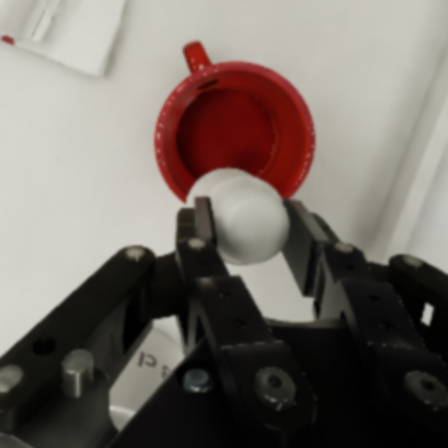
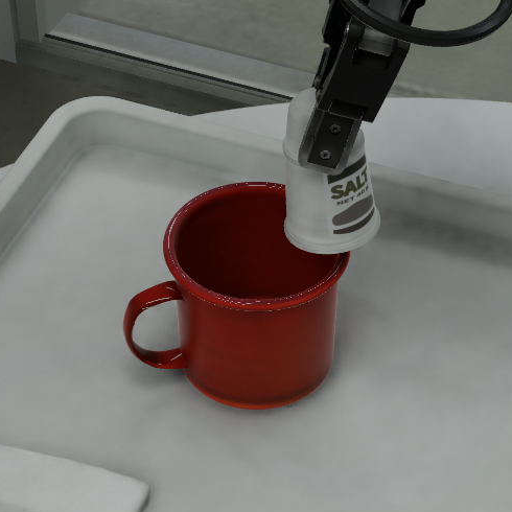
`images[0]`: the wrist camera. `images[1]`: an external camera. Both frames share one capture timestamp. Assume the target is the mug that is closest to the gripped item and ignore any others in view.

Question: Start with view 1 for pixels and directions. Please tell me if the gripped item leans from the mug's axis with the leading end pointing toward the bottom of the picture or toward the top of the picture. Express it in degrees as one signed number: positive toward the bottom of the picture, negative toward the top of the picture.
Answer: 7.2
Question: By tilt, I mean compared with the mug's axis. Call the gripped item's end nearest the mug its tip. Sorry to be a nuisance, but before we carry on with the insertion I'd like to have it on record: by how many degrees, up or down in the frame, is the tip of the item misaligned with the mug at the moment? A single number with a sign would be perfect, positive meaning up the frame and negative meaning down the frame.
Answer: -7.2°
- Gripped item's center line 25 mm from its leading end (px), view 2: [327, 182]
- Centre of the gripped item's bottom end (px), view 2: [332, 225]
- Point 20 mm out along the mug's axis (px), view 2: [257, 209]
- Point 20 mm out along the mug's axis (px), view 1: [238, 144]
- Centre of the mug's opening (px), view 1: [234, 142]
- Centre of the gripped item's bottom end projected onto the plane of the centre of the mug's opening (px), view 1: [225, 205]
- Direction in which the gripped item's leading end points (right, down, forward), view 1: [-0.04, 0.05, 1.00]
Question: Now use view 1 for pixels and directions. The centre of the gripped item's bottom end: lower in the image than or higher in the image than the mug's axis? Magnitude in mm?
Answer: Lower, 36.0 mm
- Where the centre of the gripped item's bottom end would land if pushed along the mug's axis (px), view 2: [331, 249]
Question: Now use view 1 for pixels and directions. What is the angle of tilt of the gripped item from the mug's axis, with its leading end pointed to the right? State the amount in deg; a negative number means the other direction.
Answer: -4.8
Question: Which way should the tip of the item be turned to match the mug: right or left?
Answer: Right
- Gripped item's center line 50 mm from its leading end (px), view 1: [245, 220]
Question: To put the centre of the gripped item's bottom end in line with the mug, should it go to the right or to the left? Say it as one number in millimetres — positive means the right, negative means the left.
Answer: 4.9
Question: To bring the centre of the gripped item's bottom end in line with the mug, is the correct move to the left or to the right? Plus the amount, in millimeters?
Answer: Right, 4.9 mm
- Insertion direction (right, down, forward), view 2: [0.03, 0.70, 0.71]
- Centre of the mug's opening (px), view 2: [257, 240]
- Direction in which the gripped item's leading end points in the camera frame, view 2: [0.14, 0.76, 0.63]
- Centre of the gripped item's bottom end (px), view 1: [227, 210]
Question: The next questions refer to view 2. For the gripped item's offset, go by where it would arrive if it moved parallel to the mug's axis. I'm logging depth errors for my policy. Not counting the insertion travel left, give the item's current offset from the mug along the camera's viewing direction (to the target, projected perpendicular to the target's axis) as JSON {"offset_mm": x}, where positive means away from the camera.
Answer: {"offset_mm": -5.6}
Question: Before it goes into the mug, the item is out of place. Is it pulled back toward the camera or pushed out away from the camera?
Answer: Pulled back
